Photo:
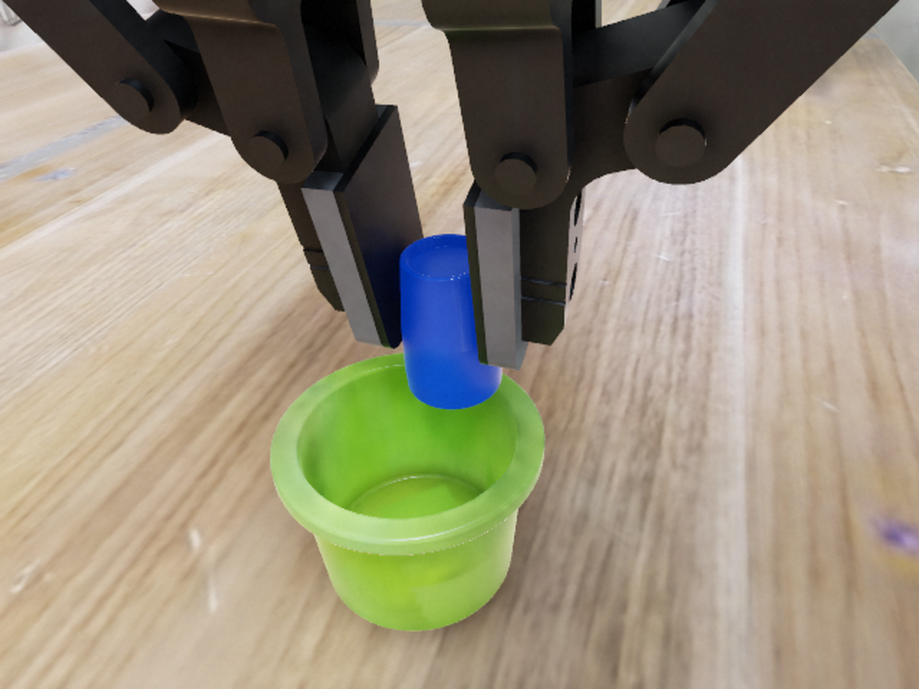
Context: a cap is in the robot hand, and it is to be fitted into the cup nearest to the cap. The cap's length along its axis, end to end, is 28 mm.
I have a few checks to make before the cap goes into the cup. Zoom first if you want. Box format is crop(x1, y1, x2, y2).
crop(210, 140, 690, 620)
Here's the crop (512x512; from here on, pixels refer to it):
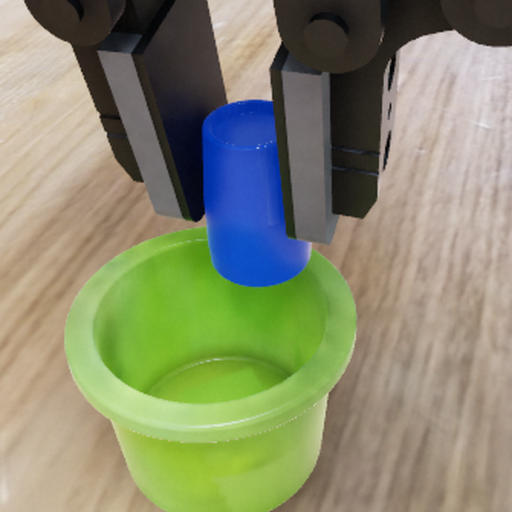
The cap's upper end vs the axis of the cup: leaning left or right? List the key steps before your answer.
Lower end at [260, 253]
20 mm back along its center line: [253, 162]
If it were straight, that would be at [256, 159]
The difference has a component of 3.2 px left
At about 5.95 px/mm, that's 3.2 / 5.95 = 0.5 mm
Its upper end leans asin(0.5 / 20) = 1° that way, so its lower end points right
Final answer: Left
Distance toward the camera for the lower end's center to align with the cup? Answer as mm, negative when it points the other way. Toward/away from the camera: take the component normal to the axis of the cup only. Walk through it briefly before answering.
Lower end at [260, 253], cup at [211, 309]
Gap along the axis ≈ 5.1 mm
Pushed straight in, it lands at [261, 274]
Its miss has a component of 30.6 px away from the camera
Scale that way ≈ 3.61 px/mm
Offset = 30.6 / 3.61 = 8.5 mm
Final answer: +8.5
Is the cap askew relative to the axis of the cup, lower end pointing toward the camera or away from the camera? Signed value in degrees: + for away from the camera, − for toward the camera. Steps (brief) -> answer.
If it were straight, the cap would be seen about 52° from end-on
It's seen about 49° from end-on
Its upper end leans 52 - 49 = 3° toward the camera, so its lower end points away from the camera
Final answer: +3
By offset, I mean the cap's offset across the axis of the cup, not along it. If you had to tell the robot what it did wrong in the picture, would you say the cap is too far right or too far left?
I'd say it's too far right.
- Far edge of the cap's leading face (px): [257, 222]
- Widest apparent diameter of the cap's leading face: 100 px
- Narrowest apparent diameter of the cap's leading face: 66 px
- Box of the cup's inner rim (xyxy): [92, 238, 327, 401]
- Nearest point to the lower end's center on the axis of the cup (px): [208, 287]
